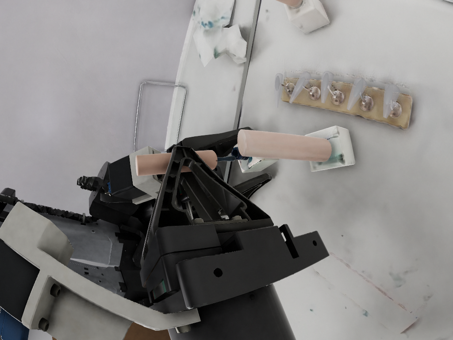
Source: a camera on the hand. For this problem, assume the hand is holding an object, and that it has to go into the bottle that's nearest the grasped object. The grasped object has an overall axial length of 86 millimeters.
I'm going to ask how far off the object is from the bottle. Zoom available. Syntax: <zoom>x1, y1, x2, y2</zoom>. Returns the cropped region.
<zoom>180, 110, 280, 210</zoom>
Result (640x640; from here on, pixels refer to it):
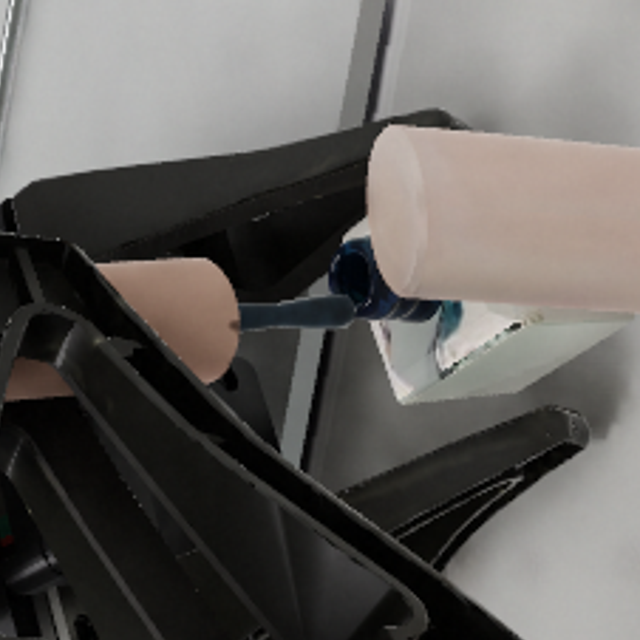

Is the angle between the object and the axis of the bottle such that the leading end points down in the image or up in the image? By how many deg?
1° up

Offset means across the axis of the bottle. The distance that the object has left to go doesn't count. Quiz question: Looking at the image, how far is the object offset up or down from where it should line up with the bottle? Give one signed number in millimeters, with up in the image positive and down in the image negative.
-4.4 mm

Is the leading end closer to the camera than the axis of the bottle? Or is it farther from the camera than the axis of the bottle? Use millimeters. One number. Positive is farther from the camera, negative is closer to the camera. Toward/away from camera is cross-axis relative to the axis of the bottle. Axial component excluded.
-5.9

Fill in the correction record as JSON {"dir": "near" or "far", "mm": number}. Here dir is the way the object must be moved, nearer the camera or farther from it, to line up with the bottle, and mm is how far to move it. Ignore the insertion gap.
{"dir": "far", "mm": 5.9}
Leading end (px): (350, 310)
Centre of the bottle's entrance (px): (350, 278)
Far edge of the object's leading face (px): (339, 310)
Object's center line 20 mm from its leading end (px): (233, 318)
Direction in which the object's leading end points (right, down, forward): [0.76, -0.09, 0.65]
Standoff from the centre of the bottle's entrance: 5.2 mm
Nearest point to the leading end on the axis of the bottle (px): (322, 279)
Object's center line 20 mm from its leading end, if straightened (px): (228, 315)
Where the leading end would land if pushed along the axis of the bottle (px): (378, 309)
